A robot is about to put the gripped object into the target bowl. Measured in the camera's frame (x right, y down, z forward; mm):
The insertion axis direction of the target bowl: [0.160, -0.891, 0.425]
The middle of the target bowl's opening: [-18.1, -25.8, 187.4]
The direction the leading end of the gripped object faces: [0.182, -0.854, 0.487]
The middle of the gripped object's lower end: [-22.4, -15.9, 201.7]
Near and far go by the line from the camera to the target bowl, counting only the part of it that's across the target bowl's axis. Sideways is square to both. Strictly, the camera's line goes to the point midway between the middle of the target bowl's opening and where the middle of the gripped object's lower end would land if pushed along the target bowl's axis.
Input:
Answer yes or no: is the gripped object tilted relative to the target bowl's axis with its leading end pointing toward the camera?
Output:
No
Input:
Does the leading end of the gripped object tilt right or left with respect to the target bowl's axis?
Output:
Right
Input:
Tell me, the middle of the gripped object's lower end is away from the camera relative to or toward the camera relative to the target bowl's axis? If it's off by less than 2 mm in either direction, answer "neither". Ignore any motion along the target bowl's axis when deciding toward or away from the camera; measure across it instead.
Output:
Away
